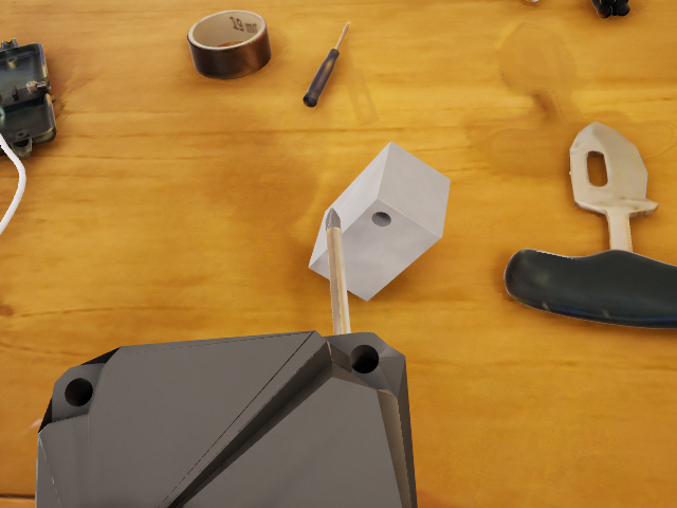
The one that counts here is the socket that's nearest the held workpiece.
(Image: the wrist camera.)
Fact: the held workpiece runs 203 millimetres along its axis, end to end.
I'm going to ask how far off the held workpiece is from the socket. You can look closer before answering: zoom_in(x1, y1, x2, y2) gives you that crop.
zoom_in(260, 120, 440, 300)
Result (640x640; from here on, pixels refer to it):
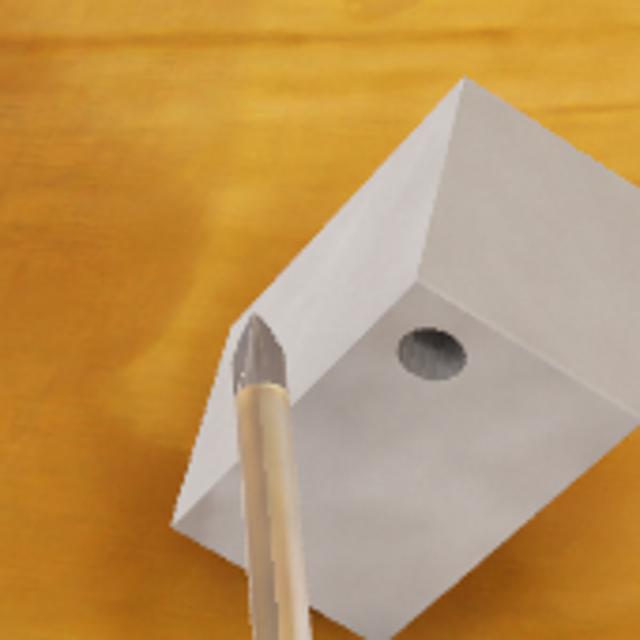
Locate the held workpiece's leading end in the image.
[254, 314]
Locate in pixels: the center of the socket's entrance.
[431, 354]
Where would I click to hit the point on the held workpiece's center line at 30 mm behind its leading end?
[277, 584]
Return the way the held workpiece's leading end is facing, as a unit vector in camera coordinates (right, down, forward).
[-0.07, -0.80, 0.59]
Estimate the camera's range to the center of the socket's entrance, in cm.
25.7 cm
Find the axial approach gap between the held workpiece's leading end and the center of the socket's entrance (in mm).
3.3 mm
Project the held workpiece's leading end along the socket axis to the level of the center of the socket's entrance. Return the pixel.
[261, 291]
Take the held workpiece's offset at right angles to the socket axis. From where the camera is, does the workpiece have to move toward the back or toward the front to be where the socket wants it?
back
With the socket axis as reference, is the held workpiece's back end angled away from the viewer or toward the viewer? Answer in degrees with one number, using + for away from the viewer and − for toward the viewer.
5
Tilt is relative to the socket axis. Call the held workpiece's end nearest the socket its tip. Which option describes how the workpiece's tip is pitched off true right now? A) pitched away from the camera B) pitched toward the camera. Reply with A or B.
B
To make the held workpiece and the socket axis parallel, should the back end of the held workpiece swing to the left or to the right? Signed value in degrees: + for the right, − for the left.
-16
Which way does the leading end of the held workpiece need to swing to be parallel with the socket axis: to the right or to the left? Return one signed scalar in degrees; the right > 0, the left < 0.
16
